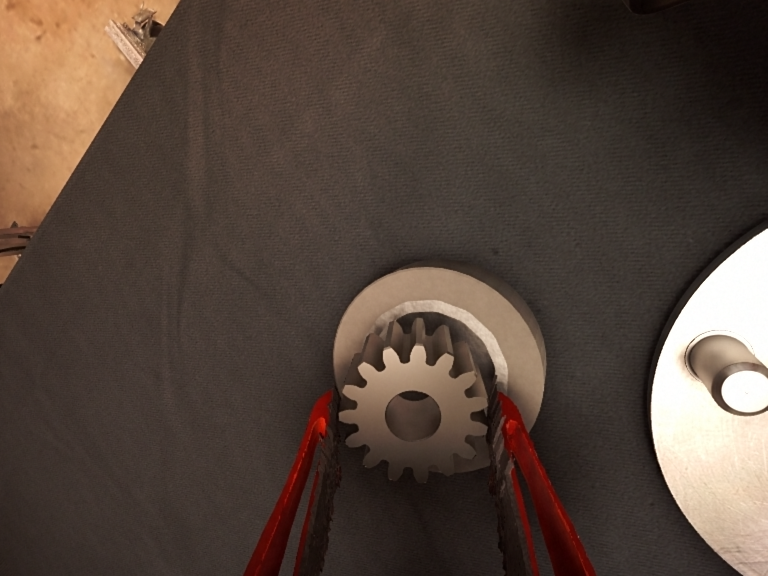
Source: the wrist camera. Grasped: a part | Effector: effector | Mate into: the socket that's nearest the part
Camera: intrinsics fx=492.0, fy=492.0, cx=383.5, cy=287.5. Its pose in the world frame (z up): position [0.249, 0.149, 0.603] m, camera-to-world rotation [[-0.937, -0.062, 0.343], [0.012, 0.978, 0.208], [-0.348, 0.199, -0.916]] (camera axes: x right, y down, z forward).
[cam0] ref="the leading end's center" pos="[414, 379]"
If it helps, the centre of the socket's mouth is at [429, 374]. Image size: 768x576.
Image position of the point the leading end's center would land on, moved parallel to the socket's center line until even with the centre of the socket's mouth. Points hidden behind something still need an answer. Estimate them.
[419, 372]
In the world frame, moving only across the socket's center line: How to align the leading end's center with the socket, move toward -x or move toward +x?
-x
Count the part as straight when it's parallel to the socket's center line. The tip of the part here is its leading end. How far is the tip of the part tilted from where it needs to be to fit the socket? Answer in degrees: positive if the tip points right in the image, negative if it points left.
-16°
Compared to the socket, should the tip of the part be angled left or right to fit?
Right.
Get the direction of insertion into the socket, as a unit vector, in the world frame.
[0.00, 0.00, -1.00]
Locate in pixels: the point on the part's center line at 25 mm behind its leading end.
[412, 415]
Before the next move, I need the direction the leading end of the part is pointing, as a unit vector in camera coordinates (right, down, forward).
[0.07, -0.22, 0.97]
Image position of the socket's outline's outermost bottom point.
[428, 434]
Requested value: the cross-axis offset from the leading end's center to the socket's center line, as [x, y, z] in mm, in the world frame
[-3.6, 0.3, 0.0]
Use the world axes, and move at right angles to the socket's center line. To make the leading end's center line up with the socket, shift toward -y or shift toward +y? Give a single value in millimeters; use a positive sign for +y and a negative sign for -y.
0
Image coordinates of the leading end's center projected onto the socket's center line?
[424, 381]
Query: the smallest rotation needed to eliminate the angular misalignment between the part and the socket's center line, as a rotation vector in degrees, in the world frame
[1, 16, 0]
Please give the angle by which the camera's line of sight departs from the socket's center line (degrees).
26°
